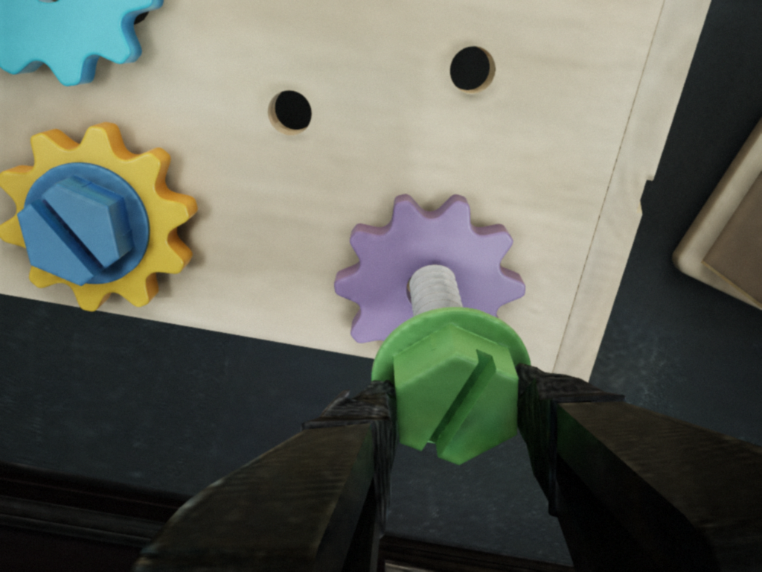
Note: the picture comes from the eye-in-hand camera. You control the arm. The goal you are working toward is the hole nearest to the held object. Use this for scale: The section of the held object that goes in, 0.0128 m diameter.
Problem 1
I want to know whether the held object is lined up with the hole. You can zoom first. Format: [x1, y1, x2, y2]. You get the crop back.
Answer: [360, 170, 560, 370]
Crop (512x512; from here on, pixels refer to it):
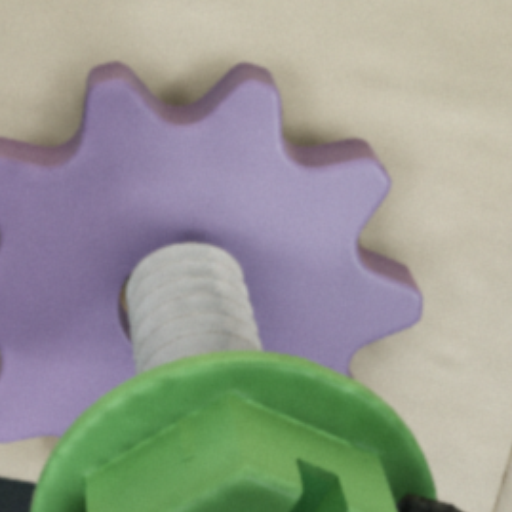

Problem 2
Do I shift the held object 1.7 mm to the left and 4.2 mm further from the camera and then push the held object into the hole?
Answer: No. Swing the held object's back end 7° nearer to the camera, pivoting on its leading end. Then make that move, and slide it straight in.
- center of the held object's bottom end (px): [190, 282]
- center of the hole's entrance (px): [177, 307]
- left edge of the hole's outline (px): [118, 316]
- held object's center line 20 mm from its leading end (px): [208, 373]
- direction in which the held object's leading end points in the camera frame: [-0.02, -0.45, 0.89]
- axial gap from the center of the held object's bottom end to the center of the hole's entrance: 4.1 mm
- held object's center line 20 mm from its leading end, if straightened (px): [201, 352]
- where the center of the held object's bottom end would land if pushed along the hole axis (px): [188, 270]
